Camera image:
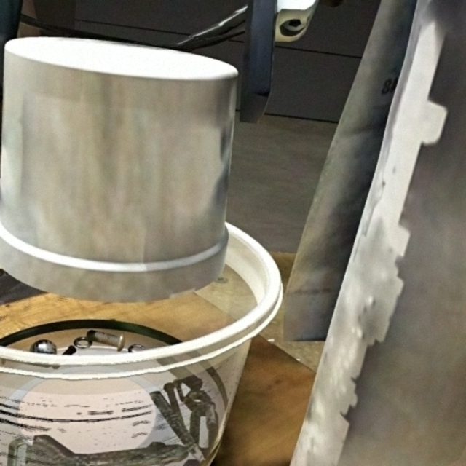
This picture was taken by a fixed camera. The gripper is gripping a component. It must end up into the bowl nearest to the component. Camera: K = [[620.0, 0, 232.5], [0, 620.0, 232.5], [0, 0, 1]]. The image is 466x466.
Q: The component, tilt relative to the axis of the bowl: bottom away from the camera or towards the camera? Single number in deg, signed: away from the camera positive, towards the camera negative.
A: -2

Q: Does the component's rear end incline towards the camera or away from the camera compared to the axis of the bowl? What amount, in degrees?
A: Away, 2 deg

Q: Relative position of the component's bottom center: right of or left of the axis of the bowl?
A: Right

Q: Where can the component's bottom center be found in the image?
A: (113, 248)

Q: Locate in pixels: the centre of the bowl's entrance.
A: (97, 255)

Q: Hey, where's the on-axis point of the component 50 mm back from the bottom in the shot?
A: (124, 87)

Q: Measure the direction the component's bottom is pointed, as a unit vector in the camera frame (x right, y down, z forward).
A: [-0.13, 0.92, 0.36]

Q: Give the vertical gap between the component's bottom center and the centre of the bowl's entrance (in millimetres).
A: 2.5 mm

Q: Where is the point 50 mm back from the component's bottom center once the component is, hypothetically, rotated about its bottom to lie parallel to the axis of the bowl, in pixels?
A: (124, 88)

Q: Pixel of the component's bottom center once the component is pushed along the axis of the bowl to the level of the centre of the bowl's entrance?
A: (113, 255)

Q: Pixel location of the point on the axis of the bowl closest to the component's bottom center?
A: (97, 248)
